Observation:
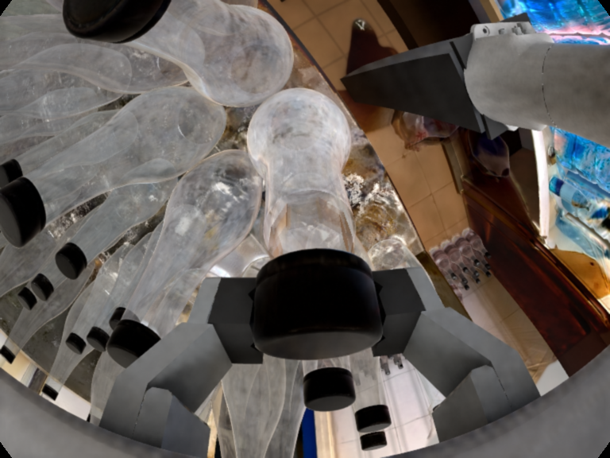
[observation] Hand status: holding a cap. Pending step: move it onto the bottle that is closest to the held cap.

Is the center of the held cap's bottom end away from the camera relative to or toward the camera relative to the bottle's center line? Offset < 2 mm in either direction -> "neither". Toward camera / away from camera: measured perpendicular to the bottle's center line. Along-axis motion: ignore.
Away
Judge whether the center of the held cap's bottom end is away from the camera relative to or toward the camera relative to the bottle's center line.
Away
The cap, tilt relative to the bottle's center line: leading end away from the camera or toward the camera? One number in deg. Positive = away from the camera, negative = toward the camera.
-19
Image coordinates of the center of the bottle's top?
(312, 257)
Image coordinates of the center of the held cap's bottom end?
(314, 282)
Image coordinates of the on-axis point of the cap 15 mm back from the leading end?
(318, 337)
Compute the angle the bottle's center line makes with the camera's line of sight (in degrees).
37 degrees
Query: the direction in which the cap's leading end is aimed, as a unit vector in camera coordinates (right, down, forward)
[-0.04, -0.76, 0.65]
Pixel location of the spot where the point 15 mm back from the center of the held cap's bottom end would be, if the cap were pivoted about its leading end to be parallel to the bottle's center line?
(318, 327)
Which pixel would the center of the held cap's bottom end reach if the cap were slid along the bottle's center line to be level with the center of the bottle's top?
(312, 266)
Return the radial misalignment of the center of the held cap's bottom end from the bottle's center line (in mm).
3.0 mm
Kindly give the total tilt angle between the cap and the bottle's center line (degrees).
19 degrees
